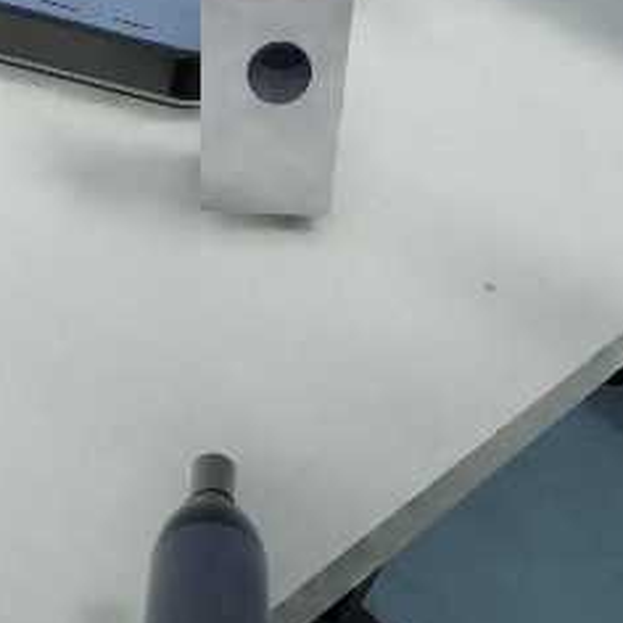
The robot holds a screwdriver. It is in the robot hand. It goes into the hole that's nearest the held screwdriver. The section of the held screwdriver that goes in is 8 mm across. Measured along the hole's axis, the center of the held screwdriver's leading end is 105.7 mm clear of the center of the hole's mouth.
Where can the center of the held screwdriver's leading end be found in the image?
(213, 472)

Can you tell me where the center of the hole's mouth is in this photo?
(279, 73)

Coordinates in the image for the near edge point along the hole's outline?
(282, 41)

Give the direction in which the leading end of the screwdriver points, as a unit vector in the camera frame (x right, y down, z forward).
[0.07, -0.60, 0.80]

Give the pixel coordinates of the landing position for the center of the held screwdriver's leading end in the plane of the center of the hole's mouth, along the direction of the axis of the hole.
(253, 107)

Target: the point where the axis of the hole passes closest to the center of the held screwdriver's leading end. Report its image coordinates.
(247, 439)

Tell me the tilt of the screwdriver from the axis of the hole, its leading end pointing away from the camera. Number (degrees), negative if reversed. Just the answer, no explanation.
14.6

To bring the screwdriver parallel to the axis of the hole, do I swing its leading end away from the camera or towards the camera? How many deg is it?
towards, 14.6°

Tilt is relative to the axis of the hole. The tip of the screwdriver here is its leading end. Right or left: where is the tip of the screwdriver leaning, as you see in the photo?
left

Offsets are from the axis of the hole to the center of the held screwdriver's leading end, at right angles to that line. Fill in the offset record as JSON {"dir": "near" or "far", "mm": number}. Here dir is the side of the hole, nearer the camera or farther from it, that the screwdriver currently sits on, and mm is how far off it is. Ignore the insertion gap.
{"dir": "far", "mm": 7.7}

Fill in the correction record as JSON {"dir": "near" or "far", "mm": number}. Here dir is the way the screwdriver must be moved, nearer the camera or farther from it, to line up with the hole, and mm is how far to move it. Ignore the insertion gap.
{"dir": "near", "mm": 7.7}
